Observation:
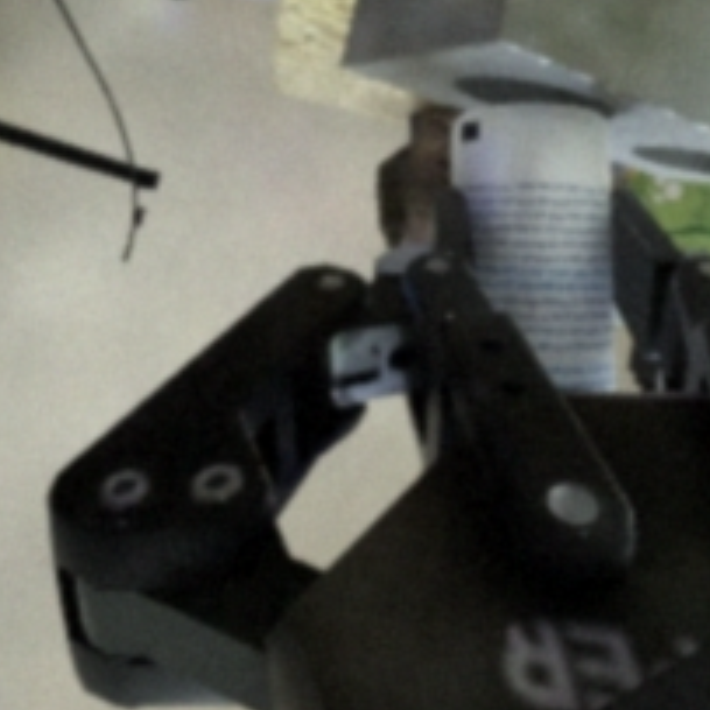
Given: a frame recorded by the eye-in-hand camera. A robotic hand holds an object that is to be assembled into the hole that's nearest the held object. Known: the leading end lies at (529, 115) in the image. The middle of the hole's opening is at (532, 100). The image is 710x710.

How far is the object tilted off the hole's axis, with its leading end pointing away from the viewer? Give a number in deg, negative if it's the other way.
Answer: 1
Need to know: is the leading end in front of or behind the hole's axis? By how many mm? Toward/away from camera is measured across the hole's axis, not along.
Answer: Unclear from this view: somewhere between 17.0 mm in front and 1.0 mm behind. A closer look or another angle would help.
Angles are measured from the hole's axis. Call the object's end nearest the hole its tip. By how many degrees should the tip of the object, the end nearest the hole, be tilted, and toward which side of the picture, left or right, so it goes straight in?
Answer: 12° to the right
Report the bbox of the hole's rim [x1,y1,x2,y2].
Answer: [453, 76, 615, 121]
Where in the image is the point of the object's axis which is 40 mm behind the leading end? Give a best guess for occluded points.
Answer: (530, 282)
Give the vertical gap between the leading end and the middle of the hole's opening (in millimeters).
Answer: 4.6 mm
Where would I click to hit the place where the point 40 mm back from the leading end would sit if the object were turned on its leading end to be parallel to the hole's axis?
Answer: (495, 277)
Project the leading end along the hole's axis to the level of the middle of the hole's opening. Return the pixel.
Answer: (532, 97)
